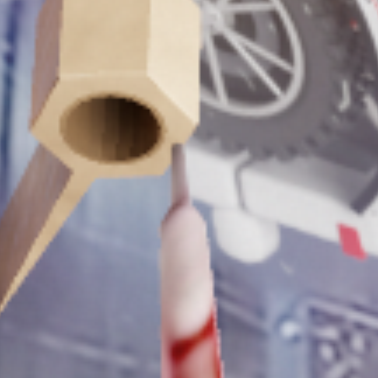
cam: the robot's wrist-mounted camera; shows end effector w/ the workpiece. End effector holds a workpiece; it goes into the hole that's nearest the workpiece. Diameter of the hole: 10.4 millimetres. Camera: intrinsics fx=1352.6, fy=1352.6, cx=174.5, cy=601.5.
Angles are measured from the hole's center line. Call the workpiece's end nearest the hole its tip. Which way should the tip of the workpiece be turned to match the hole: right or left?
Right

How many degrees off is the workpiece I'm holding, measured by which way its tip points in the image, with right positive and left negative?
-4°

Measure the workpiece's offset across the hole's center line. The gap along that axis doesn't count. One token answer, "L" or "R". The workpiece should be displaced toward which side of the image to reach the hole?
L

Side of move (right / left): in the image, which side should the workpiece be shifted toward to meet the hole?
Left

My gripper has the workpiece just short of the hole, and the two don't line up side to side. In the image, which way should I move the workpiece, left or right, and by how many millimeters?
Left, 7.1 mm

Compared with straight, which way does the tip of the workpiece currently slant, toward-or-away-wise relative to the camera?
Away from the camera
